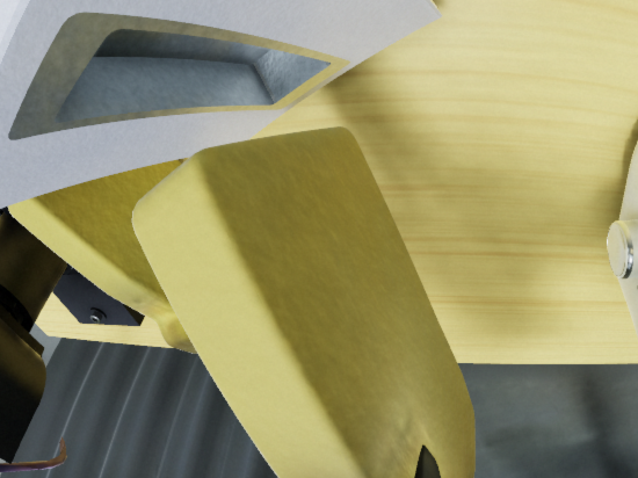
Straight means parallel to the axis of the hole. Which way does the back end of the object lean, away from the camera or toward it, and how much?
Away from the camera, 3 degrees.

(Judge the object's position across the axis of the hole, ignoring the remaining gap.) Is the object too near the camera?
No

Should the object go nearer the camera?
Yes
